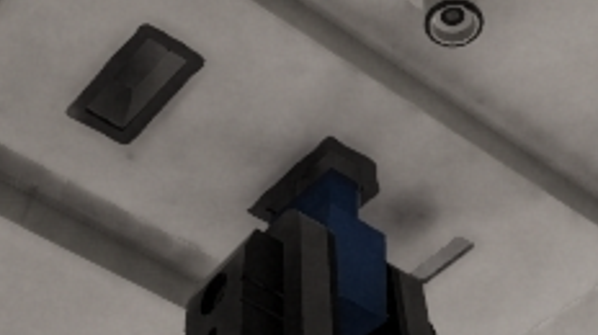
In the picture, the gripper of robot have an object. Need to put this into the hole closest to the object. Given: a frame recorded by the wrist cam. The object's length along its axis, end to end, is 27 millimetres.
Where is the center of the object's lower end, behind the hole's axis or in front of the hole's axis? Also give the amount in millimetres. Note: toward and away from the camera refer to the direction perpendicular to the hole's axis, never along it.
in front, 0.2 mm
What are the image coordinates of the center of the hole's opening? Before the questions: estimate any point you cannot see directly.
(319, 194)
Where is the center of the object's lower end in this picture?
(317, 203)
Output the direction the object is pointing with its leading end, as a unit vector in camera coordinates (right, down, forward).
[0.02, -0.62, 0.79]
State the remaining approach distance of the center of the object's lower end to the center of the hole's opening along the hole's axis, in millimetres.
2.3 mm
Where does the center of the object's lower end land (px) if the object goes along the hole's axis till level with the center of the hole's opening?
(318, 193)
